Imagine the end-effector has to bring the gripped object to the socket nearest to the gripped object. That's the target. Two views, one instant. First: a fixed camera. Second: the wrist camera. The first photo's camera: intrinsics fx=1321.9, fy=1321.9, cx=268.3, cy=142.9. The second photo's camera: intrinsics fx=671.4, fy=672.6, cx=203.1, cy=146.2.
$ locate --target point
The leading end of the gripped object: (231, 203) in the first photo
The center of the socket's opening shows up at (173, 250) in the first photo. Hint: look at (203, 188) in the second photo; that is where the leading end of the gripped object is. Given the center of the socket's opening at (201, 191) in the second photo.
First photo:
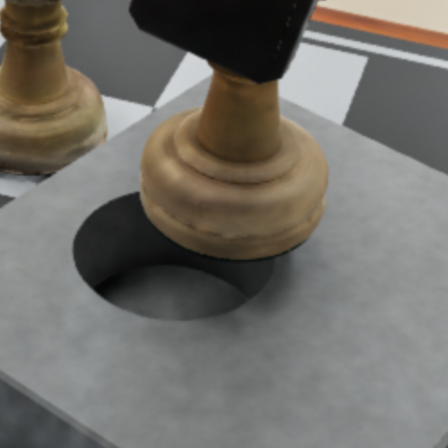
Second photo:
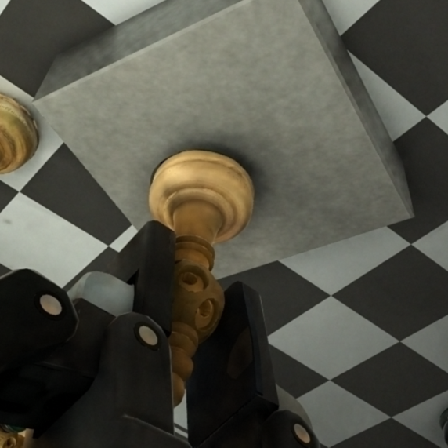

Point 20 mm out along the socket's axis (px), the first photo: (181, 144)
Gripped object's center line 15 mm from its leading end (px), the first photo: (240, 122)
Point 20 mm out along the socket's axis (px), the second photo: (194, 239)
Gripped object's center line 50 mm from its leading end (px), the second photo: (180, 334)
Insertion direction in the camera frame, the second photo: [0.09, -0.60, 0.79]
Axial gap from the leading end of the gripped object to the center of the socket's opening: 8.1 mm
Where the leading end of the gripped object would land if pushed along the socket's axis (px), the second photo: (206, 169)
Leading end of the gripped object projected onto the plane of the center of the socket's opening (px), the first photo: (226, 245)

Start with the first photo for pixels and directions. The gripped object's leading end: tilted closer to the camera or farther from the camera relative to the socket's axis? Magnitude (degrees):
Closer, 1°

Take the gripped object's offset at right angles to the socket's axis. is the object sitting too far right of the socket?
yes

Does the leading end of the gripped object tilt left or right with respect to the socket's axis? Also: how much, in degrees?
Left, 1°

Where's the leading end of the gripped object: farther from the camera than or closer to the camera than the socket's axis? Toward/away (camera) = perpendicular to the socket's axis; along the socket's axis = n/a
Farther

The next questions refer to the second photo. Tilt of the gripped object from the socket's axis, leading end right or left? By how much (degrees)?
0°
